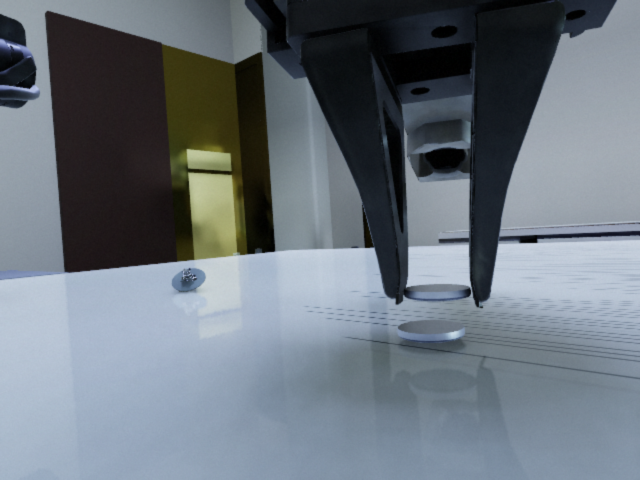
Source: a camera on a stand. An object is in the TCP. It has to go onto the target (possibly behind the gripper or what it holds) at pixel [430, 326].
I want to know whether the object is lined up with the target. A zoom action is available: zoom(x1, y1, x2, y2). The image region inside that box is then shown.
zoom(360, 220, 520, 380)
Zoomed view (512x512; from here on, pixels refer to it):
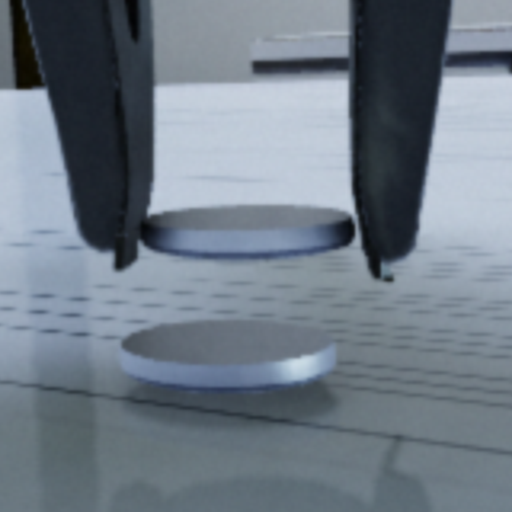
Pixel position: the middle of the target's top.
(225, 339)
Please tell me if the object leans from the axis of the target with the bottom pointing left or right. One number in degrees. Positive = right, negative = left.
-1
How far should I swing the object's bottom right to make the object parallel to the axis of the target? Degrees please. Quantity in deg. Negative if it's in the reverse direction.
1
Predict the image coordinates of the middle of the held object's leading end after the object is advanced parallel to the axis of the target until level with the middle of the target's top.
(252, 335)
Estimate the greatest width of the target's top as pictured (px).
214
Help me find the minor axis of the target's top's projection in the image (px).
45
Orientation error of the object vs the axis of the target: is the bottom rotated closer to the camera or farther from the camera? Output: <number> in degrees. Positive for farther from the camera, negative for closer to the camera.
-1
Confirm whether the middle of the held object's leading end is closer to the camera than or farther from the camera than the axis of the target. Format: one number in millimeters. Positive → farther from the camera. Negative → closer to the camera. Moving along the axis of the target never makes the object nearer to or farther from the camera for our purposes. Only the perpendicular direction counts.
1.9
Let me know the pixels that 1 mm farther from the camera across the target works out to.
2.3
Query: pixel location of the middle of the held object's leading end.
(246, 249)
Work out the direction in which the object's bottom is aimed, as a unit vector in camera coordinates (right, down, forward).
[0.05, 1.00, 0.01]
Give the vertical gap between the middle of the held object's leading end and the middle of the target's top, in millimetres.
8.3
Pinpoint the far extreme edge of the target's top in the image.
(224, 318)
